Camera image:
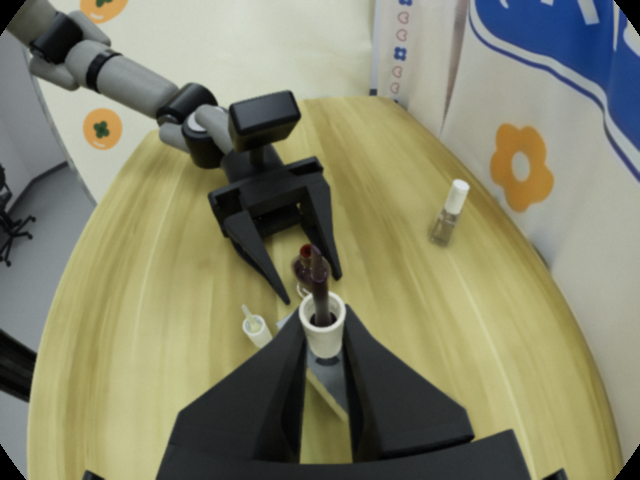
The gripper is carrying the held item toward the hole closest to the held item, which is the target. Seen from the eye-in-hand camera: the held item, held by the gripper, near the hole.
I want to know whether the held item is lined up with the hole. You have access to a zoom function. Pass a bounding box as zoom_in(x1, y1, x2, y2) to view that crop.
zoom_in(270, 290, 370, 390)
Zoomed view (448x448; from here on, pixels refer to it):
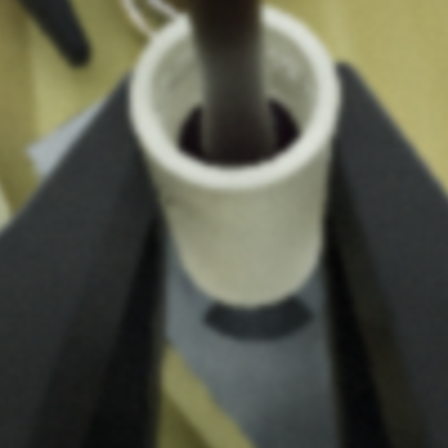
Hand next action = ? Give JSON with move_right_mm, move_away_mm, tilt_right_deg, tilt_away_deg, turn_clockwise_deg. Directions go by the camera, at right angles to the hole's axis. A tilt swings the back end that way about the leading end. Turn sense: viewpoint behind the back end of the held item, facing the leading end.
{"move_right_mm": 0.7, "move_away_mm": -1.8, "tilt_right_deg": 1, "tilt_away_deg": 1, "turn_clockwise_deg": 0}
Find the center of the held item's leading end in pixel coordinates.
[249, 240]
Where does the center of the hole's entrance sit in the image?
[256, 270]
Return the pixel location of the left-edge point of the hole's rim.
[180, 272]
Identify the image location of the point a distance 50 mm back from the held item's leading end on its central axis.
[228, 39]
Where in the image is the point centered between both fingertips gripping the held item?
[241, 110]
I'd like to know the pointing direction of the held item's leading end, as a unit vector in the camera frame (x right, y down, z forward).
[0.05, 0.64, 0.76]
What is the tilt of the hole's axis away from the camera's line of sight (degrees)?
17 degrees
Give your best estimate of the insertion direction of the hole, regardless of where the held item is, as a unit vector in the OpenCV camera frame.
[0.03, 0.66, 0.75]
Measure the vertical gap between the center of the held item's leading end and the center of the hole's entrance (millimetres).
6.0 mm
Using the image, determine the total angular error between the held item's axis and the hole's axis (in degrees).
2 degrees
